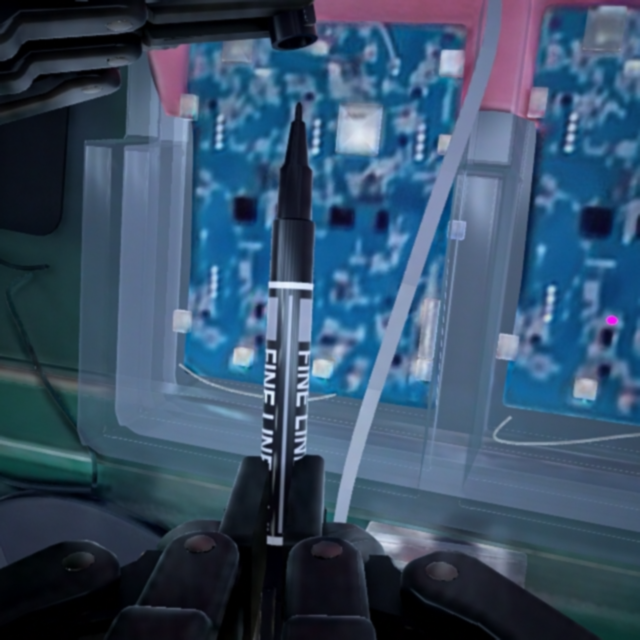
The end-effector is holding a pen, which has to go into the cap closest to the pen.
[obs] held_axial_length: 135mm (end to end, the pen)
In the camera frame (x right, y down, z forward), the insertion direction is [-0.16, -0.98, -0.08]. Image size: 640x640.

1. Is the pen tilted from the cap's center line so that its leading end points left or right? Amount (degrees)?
right, 12°
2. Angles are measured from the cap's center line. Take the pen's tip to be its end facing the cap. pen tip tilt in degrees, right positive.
12
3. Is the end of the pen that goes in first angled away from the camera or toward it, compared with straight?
away
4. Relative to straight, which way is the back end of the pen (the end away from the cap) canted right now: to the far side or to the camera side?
Camera side
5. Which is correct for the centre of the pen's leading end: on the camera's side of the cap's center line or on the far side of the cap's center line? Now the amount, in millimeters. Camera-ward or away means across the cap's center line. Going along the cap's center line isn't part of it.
camera's side, 8.8 mm
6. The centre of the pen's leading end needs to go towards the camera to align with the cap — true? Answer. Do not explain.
no
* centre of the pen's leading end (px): (299, 102)
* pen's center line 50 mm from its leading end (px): (288, 327)
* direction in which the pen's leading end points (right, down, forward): [0.05, -1.00, -0.02]
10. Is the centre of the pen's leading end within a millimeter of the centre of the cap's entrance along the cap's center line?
no
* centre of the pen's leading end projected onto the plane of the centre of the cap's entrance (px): (287, 30)
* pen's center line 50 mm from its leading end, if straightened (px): (335, 324)
